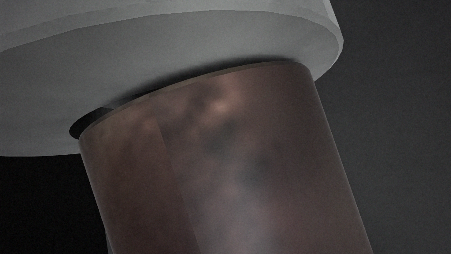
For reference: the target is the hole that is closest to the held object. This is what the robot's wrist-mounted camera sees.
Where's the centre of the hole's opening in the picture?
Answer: (185, 118)

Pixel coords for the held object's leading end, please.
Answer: (204, 116)

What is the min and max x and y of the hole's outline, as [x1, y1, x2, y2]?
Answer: [70, 77, 272, 142]

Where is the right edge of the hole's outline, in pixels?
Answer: (266, 97)

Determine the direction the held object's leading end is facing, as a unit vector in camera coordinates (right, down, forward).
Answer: [-0.33, -0.94, 0.10]

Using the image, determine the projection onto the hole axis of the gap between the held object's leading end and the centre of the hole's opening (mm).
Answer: 4

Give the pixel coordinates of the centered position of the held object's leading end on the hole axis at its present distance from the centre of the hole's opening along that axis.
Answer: (187, 125)

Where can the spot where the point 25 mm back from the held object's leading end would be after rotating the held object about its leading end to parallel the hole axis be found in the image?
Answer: (221, 177)

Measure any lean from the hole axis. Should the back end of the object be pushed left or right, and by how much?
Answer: Left, 3°

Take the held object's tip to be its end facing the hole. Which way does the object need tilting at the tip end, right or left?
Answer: Right

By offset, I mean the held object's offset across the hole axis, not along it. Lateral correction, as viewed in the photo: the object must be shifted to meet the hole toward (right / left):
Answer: Left

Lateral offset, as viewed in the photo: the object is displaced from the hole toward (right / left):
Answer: Right

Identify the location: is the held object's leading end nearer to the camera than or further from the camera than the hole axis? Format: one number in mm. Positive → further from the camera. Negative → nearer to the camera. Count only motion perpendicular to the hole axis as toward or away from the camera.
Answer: -12
